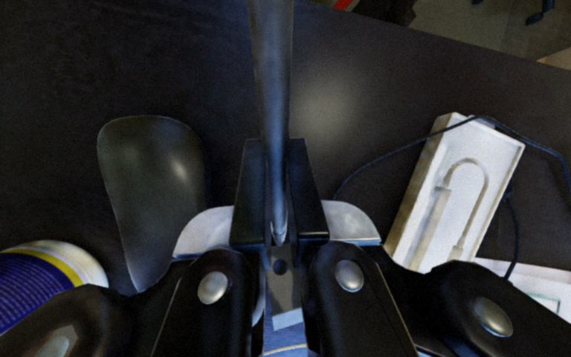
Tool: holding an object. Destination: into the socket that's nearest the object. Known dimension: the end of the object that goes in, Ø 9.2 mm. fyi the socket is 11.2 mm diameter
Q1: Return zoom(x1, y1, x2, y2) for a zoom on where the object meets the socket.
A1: zoom(230, 190, 330, 290)
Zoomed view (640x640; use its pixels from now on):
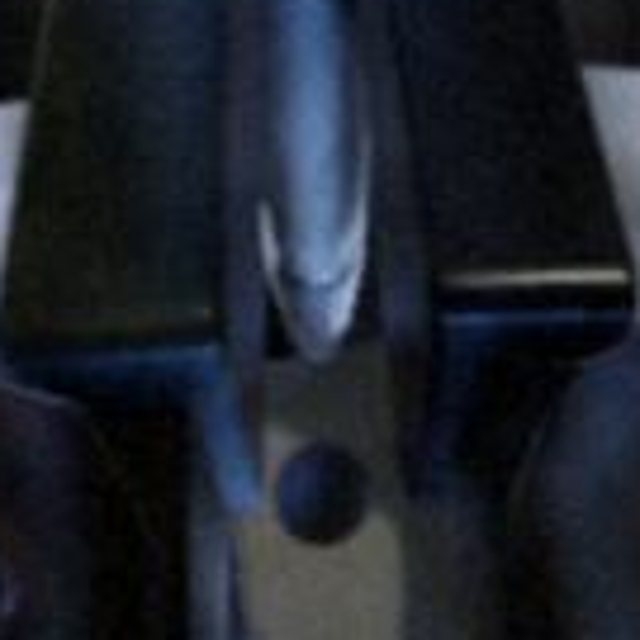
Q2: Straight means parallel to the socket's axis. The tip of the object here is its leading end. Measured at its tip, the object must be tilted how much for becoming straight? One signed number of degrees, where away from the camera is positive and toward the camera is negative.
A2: -5°
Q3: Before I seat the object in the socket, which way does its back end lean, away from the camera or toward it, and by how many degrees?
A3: Toward the camera, by 5 degrees.
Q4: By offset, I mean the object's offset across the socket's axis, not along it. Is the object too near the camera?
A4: No
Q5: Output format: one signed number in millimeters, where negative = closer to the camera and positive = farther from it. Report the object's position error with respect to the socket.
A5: 4.7
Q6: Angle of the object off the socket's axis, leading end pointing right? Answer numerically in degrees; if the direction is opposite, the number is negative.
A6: 1
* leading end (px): (317, 342)
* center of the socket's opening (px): (321, 492)
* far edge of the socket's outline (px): (321, 442)
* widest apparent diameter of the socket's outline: 104 px
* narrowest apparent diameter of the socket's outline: 98 px
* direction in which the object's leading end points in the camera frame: [-0.01, 0.72, 0.69]
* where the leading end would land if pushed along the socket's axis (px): (319, 450)
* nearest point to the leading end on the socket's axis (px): (320, 386)
